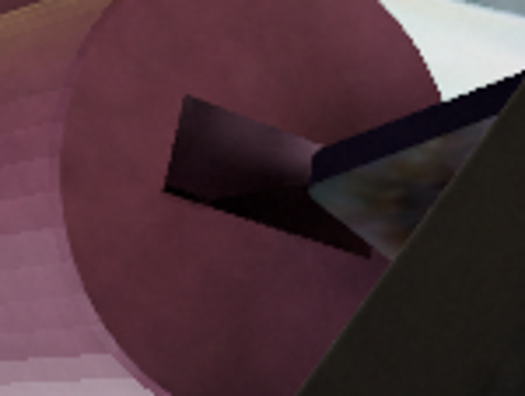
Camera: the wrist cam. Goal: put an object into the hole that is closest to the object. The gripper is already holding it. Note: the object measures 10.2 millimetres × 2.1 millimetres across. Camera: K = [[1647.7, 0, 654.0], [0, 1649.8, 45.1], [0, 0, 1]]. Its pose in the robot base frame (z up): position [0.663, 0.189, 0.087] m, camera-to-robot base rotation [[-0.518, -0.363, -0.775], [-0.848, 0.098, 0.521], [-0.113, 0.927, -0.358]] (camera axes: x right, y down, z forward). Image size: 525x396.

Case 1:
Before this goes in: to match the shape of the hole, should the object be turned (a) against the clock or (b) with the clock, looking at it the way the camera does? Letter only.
a
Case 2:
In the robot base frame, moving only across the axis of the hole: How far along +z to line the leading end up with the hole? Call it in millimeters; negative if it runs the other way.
-1.6
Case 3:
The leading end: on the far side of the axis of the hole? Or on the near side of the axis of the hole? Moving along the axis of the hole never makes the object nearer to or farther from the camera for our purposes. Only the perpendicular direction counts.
far side
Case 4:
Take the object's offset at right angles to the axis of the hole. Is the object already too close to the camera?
No
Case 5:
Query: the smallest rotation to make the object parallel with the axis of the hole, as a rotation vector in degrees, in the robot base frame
[-16, -3, 13]
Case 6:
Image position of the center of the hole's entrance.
[281, 180]
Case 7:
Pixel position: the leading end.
[364, 221]
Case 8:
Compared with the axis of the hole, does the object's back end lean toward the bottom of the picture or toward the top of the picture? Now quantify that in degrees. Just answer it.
10 deg up
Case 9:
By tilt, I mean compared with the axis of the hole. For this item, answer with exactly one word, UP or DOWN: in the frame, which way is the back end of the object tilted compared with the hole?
UP
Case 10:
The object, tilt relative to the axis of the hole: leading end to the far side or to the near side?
near side
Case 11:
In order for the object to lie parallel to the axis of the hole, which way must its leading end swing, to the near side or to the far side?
far side
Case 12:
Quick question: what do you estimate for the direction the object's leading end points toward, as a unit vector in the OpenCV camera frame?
[-0.88, 0.33, 0.34]
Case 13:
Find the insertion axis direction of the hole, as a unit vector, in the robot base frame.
[-0.16, 0.99, 0.00]
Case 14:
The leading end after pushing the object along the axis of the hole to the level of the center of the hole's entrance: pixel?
[326, 226]
